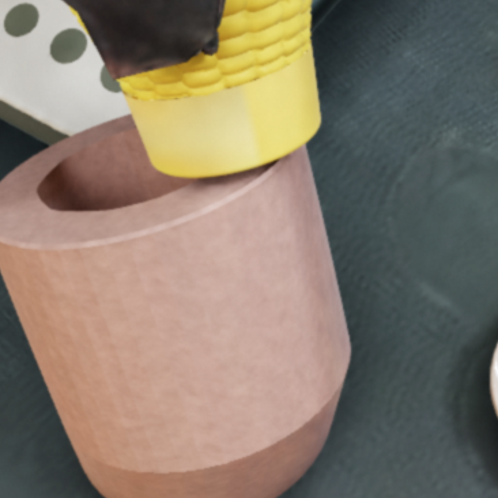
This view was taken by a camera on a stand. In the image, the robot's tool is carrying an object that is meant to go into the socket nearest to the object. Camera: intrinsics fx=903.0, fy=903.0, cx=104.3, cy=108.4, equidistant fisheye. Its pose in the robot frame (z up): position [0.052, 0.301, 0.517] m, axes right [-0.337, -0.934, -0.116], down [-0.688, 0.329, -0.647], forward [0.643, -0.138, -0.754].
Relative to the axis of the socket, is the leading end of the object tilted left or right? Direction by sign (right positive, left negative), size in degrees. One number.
-0.9
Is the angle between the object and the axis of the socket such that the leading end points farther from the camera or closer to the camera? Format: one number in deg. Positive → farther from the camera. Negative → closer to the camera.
-0.6
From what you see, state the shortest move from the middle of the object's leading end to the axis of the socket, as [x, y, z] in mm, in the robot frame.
[8.4, 13.5, -5.7]
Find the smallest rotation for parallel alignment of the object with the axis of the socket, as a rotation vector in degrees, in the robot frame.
[-1, 0, 1]
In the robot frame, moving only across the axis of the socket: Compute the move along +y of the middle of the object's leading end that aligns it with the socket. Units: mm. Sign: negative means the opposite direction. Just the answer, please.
13.5
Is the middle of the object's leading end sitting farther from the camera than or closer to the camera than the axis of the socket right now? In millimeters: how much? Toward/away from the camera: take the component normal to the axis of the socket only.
7.0 mm closer
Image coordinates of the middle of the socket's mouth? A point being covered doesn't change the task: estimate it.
[137, 161]
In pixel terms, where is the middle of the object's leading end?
[236, 141]
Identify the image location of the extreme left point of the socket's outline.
[36, 191]
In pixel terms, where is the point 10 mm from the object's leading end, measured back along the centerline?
[219, 78]
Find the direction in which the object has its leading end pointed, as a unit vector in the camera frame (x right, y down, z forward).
[0.28, 0.92, 0.27]
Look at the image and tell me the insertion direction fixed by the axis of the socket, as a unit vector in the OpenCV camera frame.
[0.29, 0.91, 0.28]
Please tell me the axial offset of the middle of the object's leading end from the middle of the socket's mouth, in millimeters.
1.2
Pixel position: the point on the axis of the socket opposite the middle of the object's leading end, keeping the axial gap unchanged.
[135, 154]
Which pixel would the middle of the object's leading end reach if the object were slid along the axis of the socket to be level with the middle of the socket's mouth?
[238, 148]
